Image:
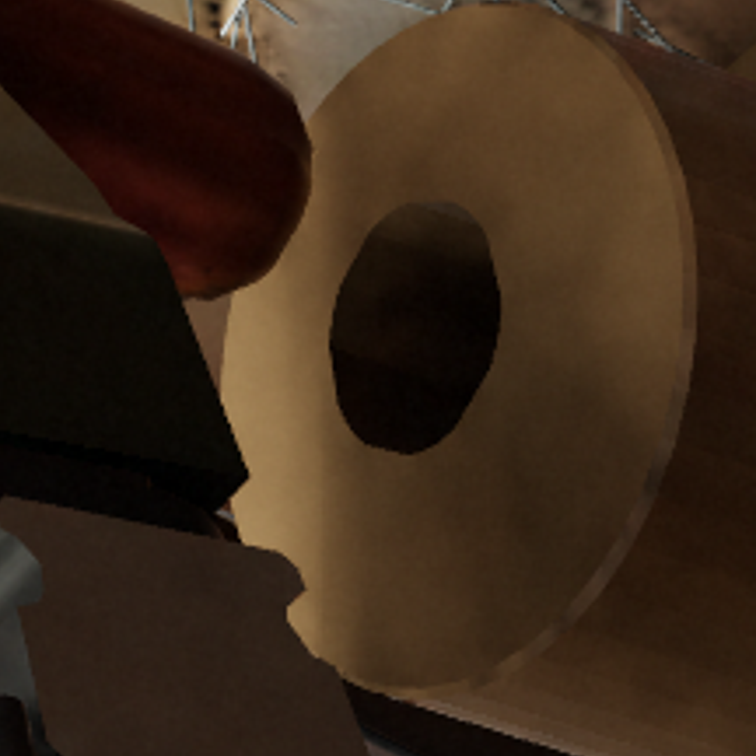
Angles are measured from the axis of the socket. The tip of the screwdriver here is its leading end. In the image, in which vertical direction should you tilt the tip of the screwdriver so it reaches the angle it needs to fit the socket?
Up
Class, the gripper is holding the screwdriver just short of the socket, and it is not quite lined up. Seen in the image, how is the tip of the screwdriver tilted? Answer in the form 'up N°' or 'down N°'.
down 6°
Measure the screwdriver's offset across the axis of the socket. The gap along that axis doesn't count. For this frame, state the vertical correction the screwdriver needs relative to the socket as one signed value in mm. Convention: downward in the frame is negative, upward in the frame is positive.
-5 mm
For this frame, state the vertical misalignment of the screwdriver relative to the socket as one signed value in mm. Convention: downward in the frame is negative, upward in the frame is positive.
+5 mm
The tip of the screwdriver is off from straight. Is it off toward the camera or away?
toward
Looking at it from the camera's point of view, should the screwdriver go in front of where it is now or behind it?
behind
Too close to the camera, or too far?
Too close.
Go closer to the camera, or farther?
Farther.
